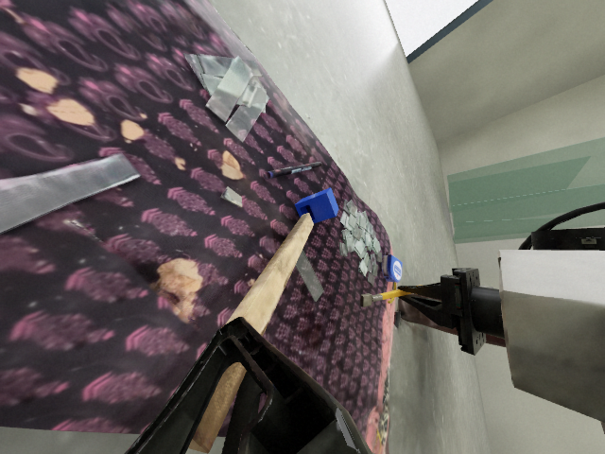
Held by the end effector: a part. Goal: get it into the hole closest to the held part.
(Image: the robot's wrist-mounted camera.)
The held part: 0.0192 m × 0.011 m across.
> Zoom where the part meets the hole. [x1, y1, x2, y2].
[270, 160, 370, 260]
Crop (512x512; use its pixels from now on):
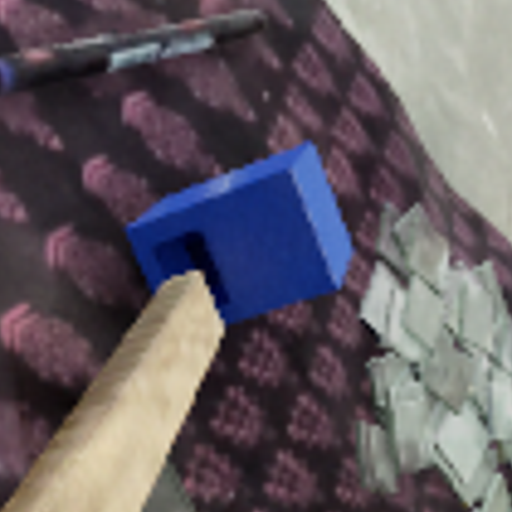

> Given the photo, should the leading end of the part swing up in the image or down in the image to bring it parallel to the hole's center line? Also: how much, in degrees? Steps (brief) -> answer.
Leading end at (194, 306)
50 mm back along its center line: (149, 383)
If it were straight, that would be at (140, 377)
The difference has a component of 5.2 px down in the image
At about 3.97 px/mm, that's 5.2 / 3.97 = 1.3 mm
Its back end leans asin(1.3 / 50) = 1° that way, so its leading end points up in the image
Answer: down, 1 deg

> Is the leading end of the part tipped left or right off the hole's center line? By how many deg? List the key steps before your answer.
Leading end at (194, 306)
50 mm back along its center line: (149, 383)
If it were straight, that would be at (140, 377)
The difference has a component of 8.9 px right
At about 4.24 px/mm, that's 8.9 / 4.24 = 2.1 mm
Its back end leans asin(2.1 / 50) = 2° that way, so its leading end points left
Answer: left, 2 deg

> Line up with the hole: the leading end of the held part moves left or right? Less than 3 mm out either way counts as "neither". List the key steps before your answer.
Leading end at (194, 306), hole at (191, 274)
Gap along the axis ≈ 18.5 mm
Pushed straight in, it lands at (210, 285)
Its miss has a component of 19.0 px right
Scale that way ≈ 3.31 px/mm
Offset = 19.0 / 3.31 = 5.7 mm
Answer: left

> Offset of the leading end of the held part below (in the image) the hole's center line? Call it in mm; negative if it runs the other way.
3.0

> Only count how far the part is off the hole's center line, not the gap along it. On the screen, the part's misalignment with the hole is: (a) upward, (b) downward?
(b) downward
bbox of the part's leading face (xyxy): [163, 269, 225, 341]
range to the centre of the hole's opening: 26.7 cm
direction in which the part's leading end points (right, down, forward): [0.23, -0.39, 0.89]
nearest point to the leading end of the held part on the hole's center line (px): (174, 294)
